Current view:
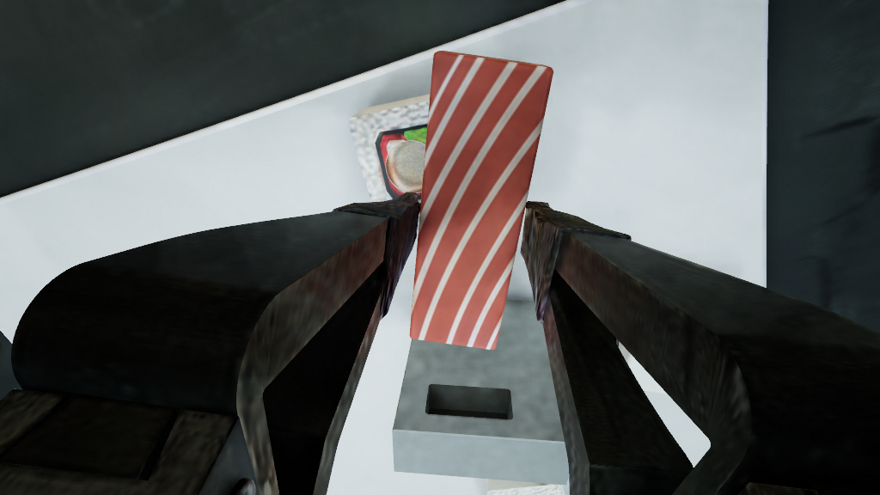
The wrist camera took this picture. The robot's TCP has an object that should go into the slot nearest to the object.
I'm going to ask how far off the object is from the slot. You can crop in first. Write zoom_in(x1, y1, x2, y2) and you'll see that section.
zoom_in(250, 0, 710, 460)
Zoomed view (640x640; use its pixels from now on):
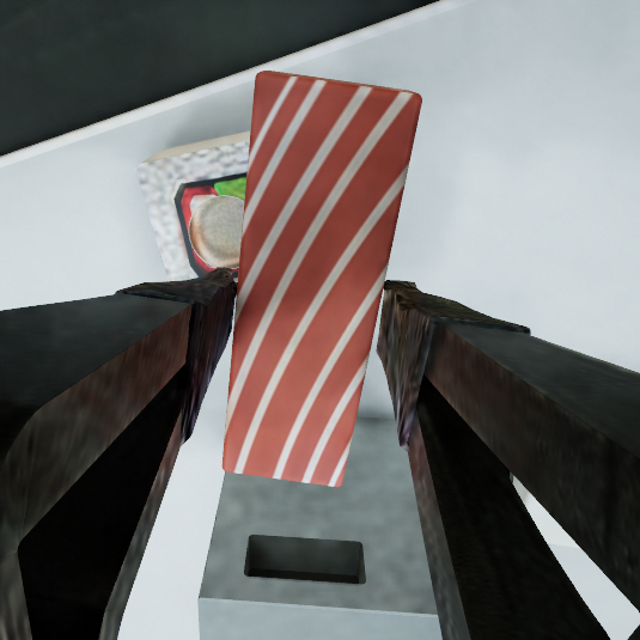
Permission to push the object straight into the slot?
No. Swing the object's back end 5 degrees to the left, pivoting on its leading end. Shift the object 0.0058 m to the right and 0.0018 m toward the viewer. Then push it straight in.
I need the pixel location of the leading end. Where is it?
(282, 465)
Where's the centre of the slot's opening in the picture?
(304, 558)
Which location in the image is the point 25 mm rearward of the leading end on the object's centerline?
(298, 362)
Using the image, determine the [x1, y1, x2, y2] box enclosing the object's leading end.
[220, 442, 341, 490]
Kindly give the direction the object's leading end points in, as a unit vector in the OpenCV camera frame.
[-0.11, 0.89, 0.45]
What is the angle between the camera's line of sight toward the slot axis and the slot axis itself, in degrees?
44
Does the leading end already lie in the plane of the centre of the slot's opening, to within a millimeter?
No
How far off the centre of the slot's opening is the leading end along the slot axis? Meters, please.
0.0244 m
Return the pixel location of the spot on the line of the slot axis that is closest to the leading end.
(310, 472)
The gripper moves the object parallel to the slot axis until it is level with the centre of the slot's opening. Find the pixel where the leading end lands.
(279, 550)
